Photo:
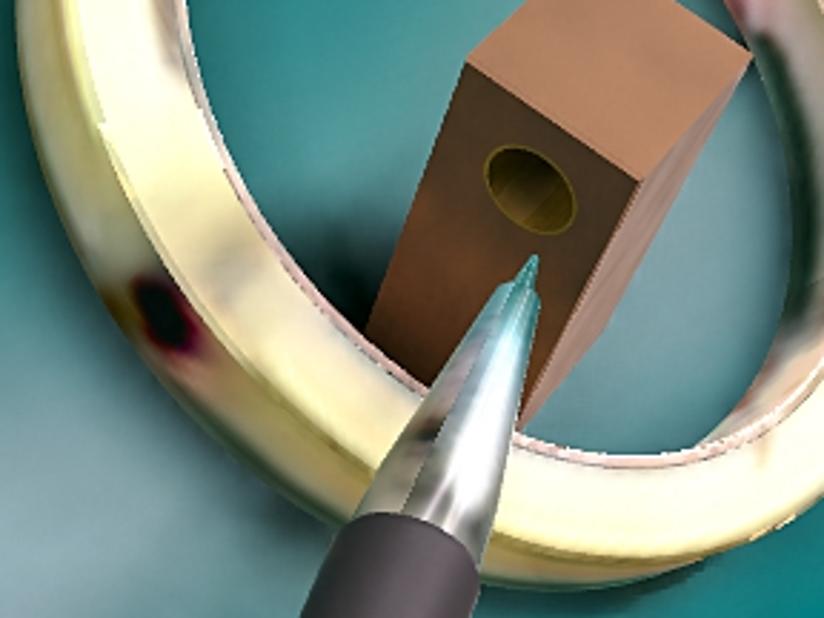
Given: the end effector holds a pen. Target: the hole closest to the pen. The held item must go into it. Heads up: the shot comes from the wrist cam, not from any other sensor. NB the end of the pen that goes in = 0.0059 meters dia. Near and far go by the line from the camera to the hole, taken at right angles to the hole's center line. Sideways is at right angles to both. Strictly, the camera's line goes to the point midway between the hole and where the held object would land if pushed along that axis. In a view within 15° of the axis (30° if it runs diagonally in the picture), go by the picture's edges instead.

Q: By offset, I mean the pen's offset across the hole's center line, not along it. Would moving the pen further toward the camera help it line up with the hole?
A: No
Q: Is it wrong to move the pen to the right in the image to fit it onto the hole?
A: Yes
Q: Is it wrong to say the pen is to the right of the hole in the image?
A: No
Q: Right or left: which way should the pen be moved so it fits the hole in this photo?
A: left
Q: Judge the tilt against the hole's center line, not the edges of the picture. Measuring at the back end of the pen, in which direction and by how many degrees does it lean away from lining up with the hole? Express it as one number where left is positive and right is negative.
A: -15°
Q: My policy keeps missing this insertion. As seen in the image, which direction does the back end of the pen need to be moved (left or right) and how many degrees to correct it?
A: Left, 15 degrees
